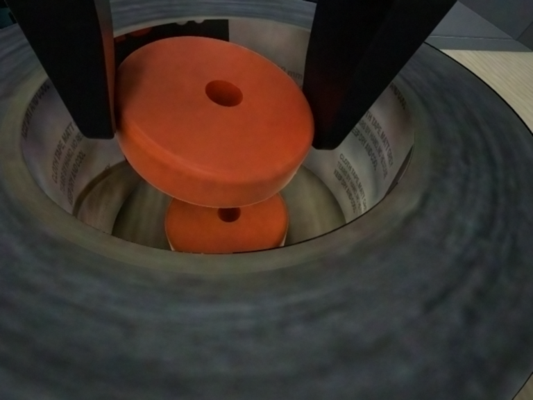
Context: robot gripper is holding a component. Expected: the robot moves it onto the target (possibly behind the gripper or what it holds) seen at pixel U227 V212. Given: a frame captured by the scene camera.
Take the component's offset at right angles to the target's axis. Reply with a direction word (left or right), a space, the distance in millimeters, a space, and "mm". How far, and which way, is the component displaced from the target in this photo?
left 2 mm
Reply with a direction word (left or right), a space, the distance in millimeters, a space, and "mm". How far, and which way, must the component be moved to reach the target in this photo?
right 2 mm
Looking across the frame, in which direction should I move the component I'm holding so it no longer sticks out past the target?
To the right.
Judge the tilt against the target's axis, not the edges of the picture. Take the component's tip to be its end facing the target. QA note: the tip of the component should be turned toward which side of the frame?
Right
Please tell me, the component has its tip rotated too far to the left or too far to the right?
Too far to the left.
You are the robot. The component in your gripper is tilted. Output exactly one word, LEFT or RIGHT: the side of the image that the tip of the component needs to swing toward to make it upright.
RIGHT
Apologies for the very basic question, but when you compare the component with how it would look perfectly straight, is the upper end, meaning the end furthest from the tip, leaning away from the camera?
No
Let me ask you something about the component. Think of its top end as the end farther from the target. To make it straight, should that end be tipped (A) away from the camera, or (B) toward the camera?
A
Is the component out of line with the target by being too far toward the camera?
Yes
